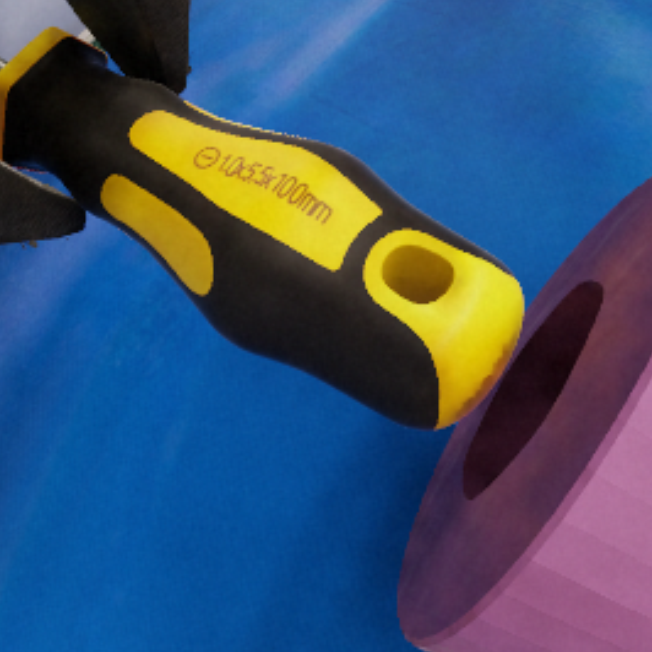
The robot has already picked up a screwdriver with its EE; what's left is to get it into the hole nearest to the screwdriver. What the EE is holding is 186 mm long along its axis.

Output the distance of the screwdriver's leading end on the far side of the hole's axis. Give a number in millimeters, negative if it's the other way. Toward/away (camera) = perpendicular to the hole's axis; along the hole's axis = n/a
4

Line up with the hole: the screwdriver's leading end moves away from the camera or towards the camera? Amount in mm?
4 mm towards

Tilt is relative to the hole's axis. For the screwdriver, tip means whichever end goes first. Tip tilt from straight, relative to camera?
9° toward the camera.

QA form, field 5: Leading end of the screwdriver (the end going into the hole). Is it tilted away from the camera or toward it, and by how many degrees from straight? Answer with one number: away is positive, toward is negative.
-9°

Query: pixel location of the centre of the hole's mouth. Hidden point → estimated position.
(526, 384)

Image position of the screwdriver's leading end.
(501, 373)

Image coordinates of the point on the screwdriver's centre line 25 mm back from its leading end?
(334, 272)

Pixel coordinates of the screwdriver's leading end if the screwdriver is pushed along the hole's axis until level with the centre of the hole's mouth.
(518, 384)
